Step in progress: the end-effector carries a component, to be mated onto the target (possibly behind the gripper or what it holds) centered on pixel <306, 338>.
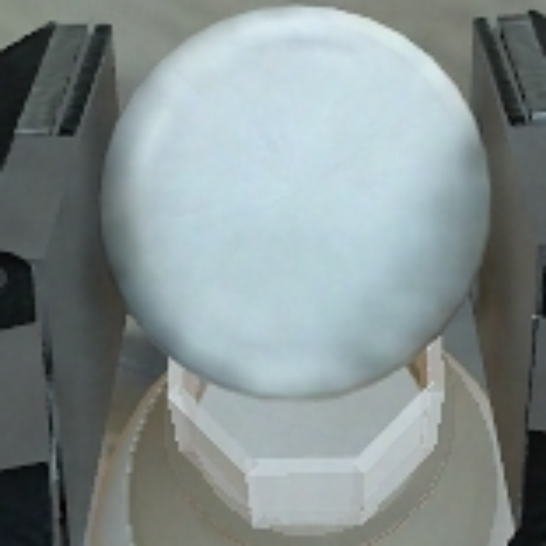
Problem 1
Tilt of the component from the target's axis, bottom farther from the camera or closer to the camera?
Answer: farther

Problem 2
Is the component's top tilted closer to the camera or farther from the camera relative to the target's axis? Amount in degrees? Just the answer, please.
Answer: 22° closer

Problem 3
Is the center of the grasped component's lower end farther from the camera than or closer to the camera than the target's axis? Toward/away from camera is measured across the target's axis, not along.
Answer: farther

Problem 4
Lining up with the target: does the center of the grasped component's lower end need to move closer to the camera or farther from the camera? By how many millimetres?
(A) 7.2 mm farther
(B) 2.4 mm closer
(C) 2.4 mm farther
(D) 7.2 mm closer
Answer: D

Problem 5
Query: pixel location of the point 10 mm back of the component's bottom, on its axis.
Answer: (297, 203)

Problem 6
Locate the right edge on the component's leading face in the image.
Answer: (475, 208)

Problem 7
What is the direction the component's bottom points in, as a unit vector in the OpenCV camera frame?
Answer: [-0.08, 0.28, 0.96]

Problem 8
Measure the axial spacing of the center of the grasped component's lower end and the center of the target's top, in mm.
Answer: 9.8

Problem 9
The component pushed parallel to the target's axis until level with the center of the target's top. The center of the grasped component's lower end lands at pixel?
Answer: (299, 267)

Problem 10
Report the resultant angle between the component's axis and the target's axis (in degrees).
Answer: 22
